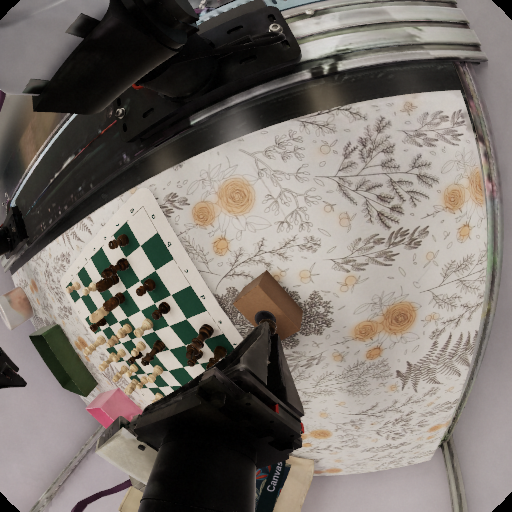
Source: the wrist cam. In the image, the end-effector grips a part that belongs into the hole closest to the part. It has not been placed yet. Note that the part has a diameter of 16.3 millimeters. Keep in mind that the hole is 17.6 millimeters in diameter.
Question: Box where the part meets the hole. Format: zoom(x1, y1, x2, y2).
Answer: zoom(230, 270, 330, 370)
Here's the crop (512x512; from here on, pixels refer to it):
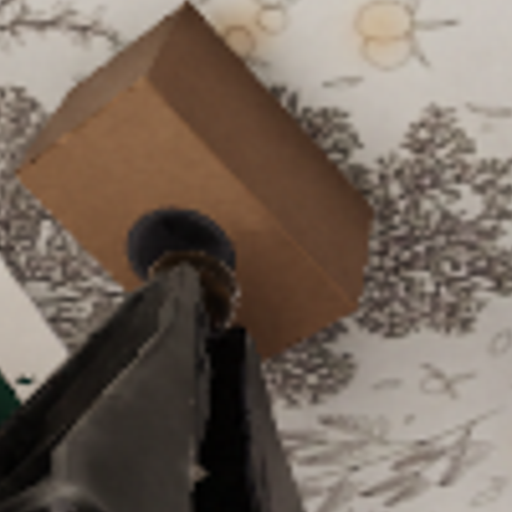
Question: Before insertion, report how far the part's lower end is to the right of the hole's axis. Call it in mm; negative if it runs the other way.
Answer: 4.3
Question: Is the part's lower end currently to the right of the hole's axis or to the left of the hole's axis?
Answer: Right
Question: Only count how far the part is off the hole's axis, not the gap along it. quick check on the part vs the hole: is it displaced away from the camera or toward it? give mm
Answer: toward the camera, 6.8 mm
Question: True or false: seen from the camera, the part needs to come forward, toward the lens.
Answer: False
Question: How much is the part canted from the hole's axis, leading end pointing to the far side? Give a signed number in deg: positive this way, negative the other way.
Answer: -2
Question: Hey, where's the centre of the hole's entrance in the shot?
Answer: (180, 254)
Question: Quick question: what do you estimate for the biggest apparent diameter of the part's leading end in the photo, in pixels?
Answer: 92 px
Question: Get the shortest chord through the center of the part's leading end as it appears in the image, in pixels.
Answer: 70 px
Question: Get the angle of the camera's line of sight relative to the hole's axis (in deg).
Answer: 37°
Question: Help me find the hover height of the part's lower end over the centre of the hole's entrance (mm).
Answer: 16.6 mm
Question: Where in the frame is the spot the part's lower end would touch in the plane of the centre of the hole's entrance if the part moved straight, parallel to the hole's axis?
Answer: (211, 235)
